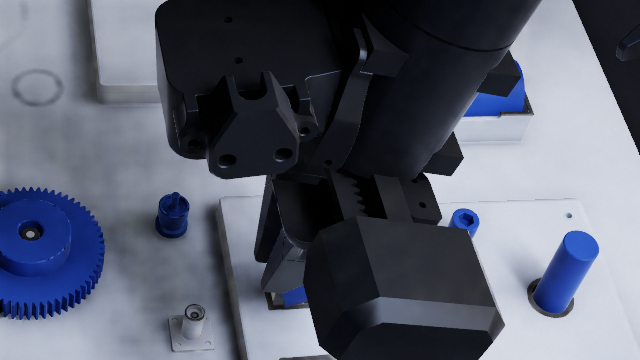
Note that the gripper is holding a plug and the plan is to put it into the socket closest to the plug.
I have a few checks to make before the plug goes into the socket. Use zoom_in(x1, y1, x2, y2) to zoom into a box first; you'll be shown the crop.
zoom_in(250, 250, 350, 350)
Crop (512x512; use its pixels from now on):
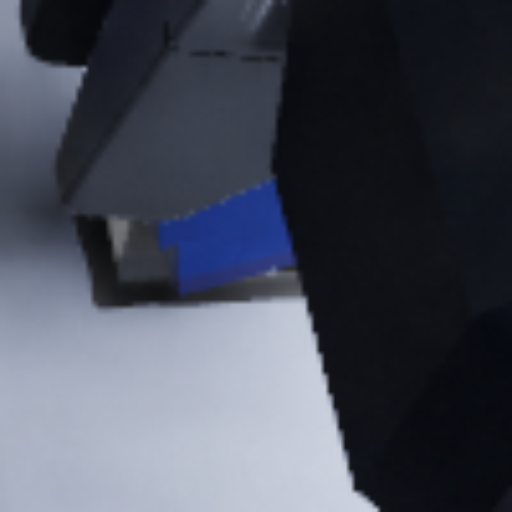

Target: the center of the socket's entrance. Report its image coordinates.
(217, 225)

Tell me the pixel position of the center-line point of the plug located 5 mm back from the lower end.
(258, 198)

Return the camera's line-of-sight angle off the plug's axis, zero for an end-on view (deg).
36

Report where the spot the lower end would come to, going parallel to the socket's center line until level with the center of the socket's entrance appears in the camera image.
(251, 253)

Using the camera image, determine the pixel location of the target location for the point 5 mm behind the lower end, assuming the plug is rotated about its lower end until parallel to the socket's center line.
(268, 199)

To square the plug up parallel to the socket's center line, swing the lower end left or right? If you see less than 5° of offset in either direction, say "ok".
Left

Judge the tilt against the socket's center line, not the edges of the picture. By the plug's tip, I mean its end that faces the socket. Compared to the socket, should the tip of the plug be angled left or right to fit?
Left.

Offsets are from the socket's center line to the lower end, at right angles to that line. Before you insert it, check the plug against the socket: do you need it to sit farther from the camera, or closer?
Farther

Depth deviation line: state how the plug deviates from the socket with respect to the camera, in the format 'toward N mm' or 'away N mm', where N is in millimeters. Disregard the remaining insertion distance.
toward 2 mm

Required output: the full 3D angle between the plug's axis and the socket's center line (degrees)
10
